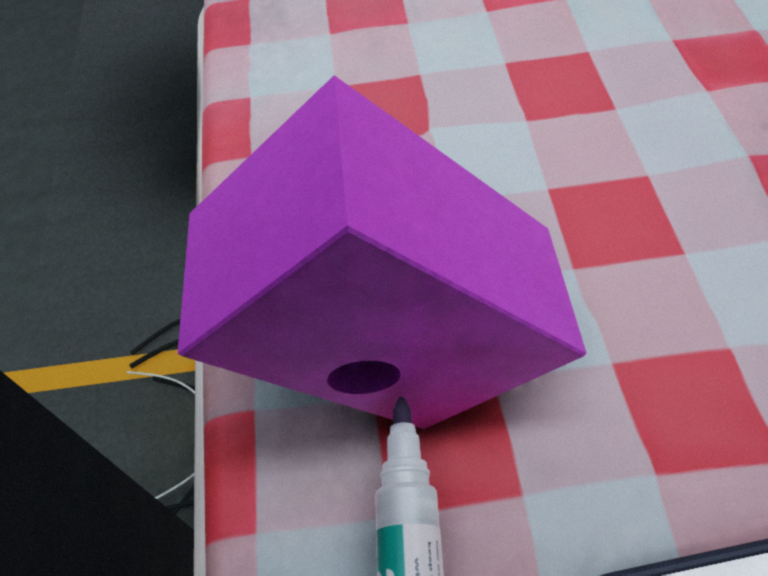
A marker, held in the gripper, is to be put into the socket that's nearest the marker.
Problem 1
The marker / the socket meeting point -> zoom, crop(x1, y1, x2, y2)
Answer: crop(200, 226, 550, 576)
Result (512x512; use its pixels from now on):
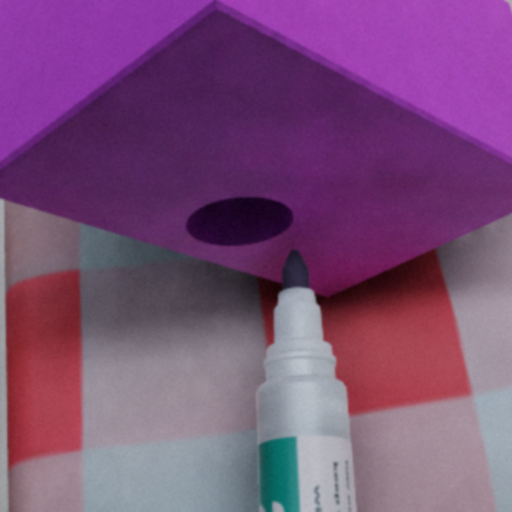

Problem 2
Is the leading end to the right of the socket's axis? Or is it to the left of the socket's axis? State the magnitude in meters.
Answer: 0.0097 m right

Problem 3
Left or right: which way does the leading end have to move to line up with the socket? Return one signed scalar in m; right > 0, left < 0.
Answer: -0.0097

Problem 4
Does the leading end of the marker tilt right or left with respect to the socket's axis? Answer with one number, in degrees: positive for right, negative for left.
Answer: 4

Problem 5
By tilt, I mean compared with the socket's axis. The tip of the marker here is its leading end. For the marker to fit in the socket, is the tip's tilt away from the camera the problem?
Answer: No

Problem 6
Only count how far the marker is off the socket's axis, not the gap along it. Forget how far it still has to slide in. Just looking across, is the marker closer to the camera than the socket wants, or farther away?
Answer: farther away

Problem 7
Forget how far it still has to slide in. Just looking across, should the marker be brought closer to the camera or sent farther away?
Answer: closer
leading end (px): (294, 250)
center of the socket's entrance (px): (239, 222)
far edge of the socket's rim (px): (243, 245)
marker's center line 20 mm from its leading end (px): (299, 353)
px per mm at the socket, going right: 5.3
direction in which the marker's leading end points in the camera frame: [-0.03, -0.85, 0.52]
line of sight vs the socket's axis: 64 degrees
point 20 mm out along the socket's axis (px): (249, 324)
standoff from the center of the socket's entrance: 0.0031 m
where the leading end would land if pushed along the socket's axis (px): (292, 235)
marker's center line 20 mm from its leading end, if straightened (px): (306, 351)
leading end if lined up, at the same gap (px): (241, 237)
